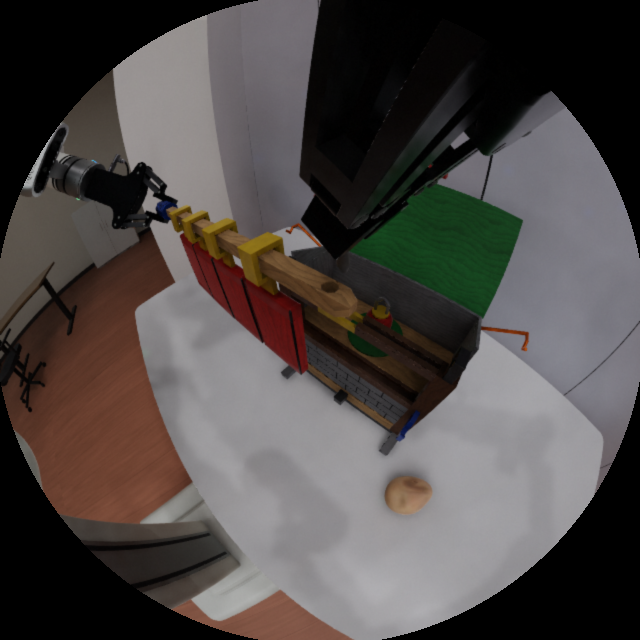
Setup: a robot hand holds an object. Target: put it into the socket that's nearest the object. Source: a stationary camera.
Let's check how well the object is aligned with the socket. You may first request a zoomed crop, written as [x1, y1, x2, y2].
[300, 220, 400, 320]
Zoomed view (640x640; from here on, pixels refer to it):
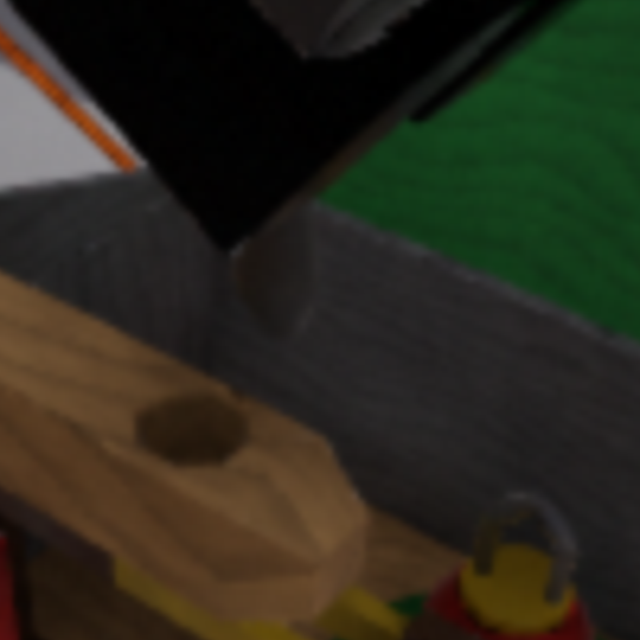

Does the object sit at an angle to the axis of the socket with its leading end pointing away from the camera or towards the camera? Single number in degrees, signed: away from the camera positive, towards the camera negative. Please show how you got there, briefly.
If it were straight, the object would be seen about 54° from end-on
It's seen about 58° from end-on
Its back end leans 58 - 54 = 4° away from the camera, so its leading end points towards the camera
=> -4

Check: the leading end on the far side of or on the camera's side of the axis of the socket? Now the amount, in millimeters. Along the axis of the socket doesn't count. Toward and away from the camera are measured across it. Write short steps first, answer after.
Leading end at (284, 334), socket at (193, 427)
Gap along the axis ≈ 1.3 mm
Pushed straight in, it lands at (283, 351)
Its miss has a component of 79.2 px away from the camera
Scale that way ≈ 10.25 px/mm
Offset = 79.2 / 10.25 = 7.7 mm
=> 7.7 mm to the far side

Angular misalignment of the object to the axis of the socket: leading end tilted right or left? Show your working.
Leading end at (284, 334)
10 mm back along its center line: (266, 189)
If it were straight, that would be at (290, 193)
The difference has a component of 24.3 px left
At about 17.55 px/mm, that's 24.3 / 17.55 = 1.4 mm
Its back end leans asin(1.4 / 10) = 8° that way, so its leading end points right
=> Right
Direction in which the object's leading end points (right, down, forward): [0.17, 0.71, 0.69]
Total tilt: 9°
